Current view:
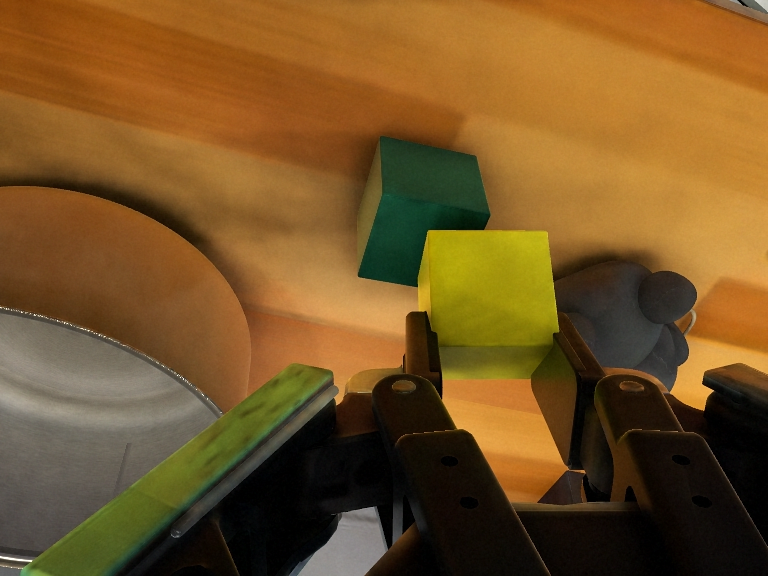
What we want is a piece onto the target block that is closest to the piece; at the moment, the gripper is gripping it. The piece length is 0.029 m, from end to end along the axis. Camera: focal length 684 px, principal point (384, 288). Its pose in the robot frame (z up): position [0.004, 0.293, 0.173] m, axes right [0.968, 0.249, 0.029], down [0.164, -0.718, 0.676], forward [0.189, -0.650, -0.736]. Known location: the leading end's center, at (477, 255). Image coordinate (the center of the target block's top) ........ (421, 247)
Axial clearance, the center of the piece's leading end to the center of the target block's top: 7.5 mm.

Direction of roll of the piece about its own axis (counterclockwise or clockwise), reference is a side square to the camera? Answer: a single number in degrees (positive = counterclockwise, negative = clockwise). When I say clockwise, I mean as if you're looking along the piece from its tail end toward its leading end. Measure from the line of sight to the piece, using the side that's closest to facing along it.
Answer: -11
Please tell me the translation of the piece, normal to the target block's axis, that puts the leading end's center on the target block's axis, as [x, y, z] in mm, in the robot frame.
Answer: [-12.6, -6.7, 0.0]
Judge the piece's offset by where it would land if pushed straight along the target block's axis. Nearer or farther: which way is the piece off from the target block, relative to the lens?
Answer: Nearer
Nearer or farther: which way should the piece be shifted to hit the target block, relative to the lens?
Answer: Farther
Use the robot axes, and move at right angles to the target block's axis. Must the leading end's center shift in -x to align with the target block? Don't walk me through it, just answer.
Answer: Yes
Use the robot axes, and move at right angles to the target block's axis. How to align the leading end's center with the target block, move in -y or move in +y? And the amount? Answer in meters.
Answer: -y, 0.007 m
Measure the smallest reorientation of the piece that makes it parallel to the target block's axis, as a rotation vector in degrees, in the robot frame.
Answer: [-24, -5, 0]
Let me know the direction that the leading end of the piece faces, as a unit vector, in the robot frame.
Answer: [-0.09, 0.41, -0.91]
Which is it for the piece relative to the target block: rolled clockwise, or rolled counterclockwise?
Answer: Counterclockwise
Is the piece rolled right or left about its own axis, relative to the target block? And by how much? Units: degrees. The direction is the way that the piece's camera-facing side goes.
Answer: Left, 13°
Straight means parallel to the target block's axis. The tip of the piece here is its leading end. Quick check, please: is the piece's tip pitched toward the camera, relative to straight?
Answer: Yes
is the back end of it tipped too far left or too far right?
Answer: left
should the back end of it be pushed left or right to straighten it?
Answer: right
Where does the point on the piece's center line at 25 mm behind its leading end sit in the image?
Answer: (484, 347)
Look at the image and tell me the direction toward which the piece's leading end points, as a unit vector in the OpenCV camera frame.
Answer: [-0.01, -0.92, 0.39]
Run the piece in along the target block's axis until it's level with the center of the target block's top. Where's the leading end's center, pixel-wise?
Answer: (474, 236)
